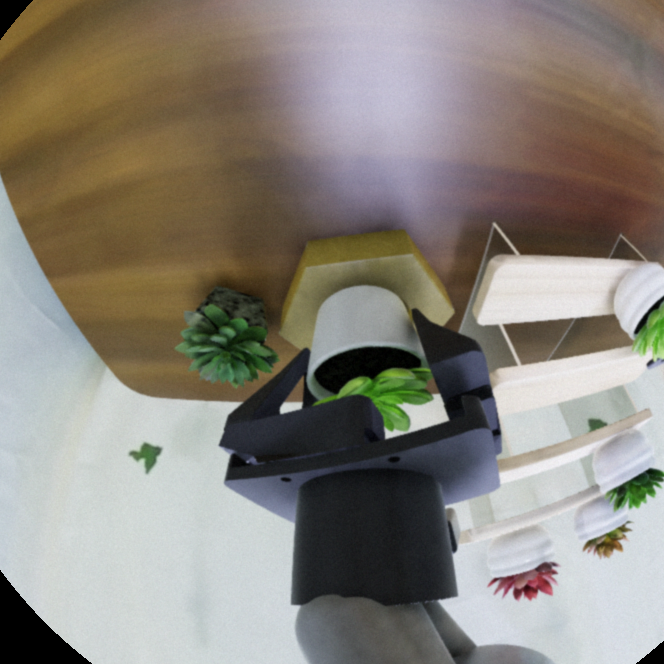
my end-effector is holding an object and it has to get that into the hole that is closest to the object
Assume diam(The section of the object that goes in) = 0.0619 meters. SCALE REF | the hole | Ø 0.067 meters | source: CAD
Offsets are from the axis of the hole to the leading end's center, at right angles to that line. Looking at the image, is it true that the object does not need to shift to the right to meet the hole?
No
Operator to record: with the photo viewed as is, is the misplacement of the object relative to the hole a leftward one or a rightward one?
Leftward
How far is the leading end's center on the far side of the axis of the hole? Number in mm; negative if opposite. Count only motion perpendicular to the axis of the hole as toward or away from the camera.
-19.2
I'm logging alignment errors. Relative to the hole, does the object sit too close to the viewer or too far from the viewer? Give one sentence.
It sits too close to the viewer.
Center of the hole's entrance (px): (367, 324)
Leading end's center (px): (361, 317)
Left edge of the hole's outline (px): (322, 330)
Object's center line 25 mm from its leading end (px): (365, 347)
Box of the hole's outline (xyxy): [322, 290, 412, 352]
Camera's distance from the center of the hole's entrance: 22.9 cm
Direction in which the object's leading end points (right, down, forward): [-0.09, -0.69, 0.72]
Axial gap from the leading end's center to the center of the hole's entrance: 10.7 mm
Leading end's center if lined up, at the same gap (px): (368, 335)
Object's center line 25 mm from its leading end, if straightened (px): (365, 347)
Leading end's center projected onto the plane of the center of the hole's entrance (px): (360, 306)
